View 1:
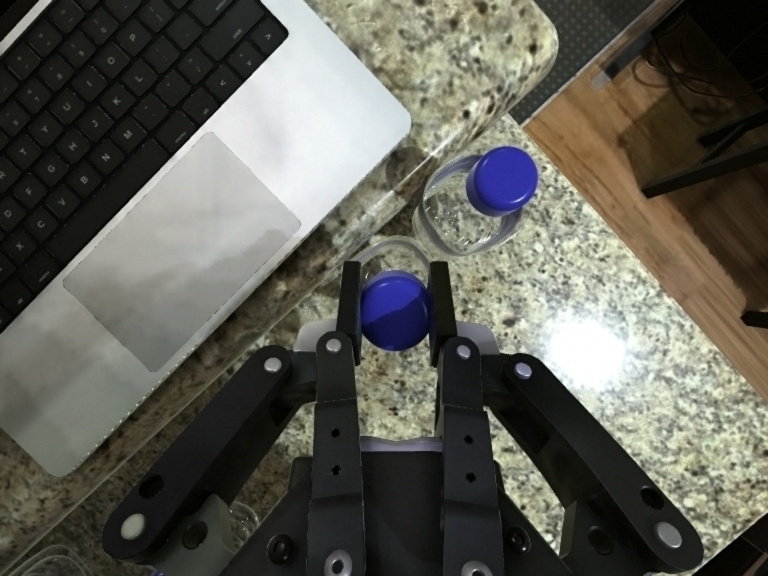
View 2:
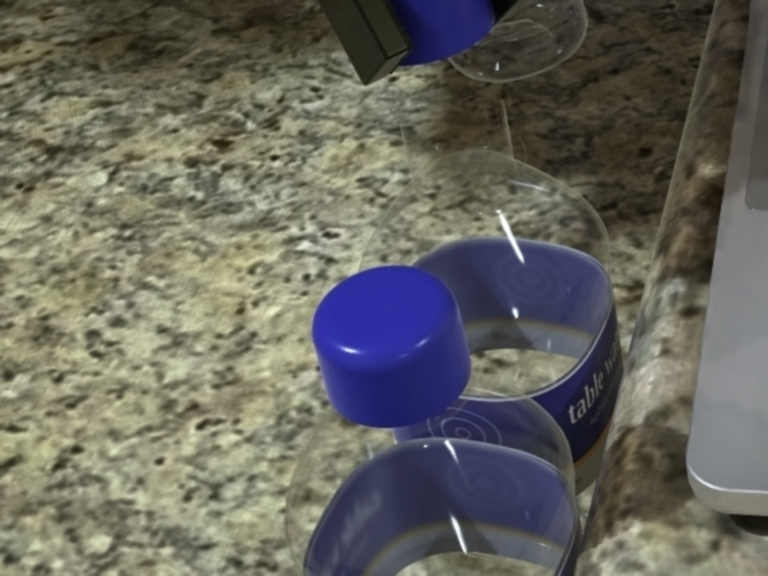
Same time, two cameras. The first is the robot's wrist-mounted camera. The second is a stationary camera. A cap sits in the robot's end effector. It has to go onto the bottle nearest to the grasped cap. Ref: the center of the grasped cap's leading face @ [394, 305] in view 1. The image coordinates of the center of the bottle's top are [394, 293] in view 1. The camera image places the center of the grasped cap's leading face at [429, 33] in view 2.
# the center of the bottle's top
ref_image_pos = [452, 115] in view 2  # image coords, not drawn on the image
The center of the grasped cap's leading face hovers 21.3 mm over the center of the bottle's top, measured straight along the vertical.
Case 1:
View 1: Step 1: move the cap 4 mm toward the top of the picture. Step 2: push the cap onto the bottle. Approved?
Not yet. Swing the cap's rear end 8° toward the top of the picture, pivoting on its leading end. Then make that move, and slide it straight on.
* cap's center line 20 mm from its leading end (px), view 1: [395, 316]
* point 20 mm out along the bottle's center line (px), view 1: [395, 295]
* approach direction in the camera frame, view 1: [0.01, -0.04, 1.00]
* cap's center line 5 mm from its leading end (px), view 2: [424, 14]
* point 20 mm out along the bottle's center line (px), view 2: [438, 45]
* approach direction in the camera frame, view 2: [0.18, 0.74, 0.64]
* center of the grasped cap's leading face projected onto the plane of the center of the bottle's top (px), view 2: [444, 108]
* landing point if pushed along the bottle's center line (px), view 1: [394, 301]
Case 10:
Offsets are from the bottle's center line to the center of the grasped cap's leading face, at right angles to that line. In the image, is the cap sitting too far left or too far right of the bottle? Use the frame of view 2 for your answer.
Left
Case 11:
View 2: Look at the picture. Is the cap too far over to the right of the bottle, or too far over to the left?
left
